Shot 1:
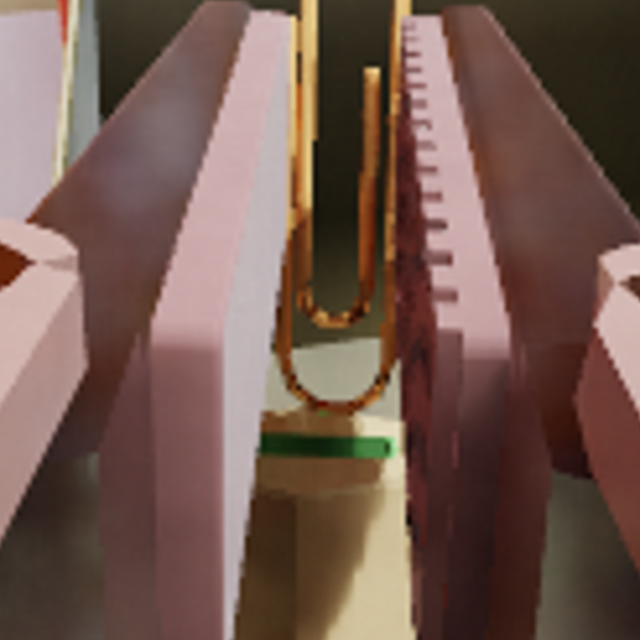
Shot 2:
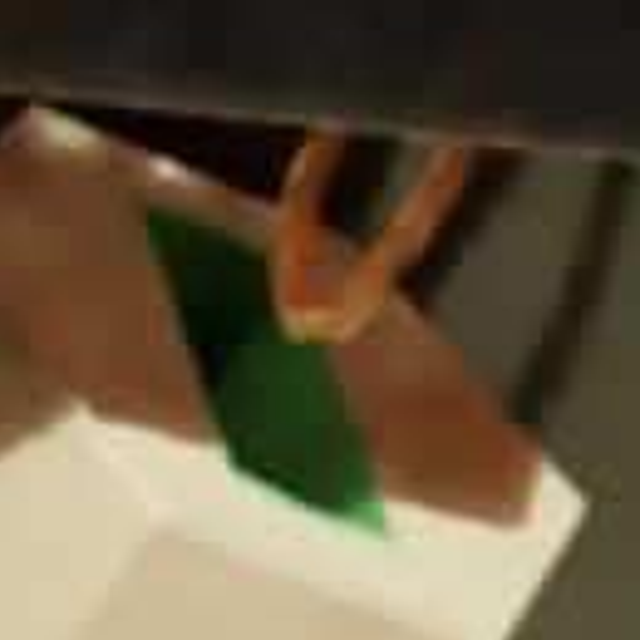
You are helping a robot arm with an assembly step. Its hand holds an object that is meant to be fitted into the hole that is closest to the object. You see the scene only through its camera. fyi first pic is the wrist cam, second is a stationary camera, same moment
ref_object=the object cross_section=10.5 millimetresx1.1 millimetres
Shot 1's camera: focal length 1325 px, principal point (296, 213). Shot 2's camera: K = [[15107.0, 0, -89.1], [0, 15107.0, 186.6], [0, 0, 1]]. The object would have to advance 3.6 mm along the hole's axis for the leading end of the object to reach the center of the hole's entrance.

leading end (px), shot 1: (334, 414)
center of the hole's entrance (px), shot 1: (306, 445)
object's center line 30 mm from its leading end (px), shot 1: (343, 74)
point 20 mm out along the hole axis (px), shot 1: (309, 226)
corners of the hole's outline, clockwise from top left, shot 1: (224, 432), (391, 437), (392, 458), (216, 452)
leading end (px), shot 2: (283, 310)
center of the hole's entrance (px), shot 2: (264, 369)
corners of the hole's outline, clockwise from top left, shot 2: (139, 201), (292, 265), (391, 542), (236, 477)
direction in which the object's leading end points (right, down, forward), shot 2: [-0.48, 0.76, 0.44]
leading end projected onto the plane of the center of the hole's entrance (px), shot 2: (224, 392)
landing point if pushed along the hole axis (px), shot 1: (333, 453)

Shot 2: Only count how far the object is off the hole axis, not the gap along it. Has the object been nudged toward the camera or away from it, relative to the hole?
Toward it

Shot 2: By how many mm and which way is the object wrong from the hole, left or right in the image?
0.6 mm left

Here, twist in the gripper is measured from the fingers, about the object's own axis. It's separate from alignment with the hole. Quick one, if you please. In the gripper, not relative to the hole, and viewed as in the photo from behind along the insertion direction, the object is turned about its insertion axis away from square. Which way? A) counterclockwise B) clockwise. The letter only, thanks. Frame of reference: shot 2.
B

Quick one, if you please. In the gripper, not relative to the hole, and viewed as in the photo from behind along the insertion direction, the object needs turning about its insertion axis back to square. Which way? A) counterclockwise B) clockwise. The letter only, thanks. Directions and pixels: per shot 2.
A

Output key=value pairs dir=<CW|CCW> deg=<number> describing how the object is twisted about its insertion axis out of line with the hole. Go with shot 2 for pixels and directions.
dir=CW deg=3.9

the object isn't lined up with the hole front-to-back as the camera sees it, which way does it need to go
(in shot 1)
back, away from the camera

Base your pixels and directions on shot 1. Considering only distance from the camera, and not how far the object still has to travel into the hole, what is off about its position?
It is too close to the camera

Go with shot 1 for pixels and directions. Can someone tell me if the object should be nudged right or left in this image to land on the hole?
It should be nudged left.
